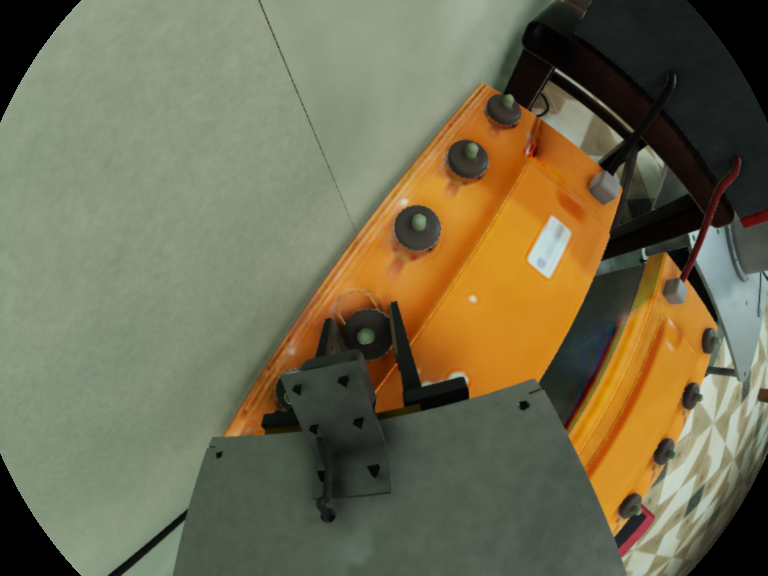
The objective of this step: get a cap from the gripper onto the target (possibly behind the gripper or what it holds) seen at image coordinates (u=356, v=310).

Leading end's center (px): [369, 333]
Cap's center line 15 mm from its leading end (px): [366, 336]
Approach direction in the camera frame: [0.03, 0.10, 0.99]
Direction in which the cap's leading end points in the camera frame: [0.10, 0.07, 0.99]
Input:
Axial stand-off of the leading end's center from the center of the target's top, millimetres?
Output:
Hard to tell from nearly end-on: probably 0 to 7 mm. A look from the side would help.
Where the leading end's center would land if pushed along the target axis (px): [370, 333]
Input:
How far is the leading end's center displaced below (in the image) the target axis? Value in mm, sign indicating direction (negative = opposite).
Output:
16.3
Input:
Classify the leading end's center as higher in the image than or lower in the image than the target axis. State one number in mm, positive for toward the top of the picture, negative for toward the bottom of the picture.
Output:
-16.3
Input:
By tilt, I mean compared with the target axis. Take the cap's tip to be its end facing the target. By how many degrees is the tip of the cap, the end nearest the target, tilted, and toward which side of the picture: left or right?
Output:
4° to the right
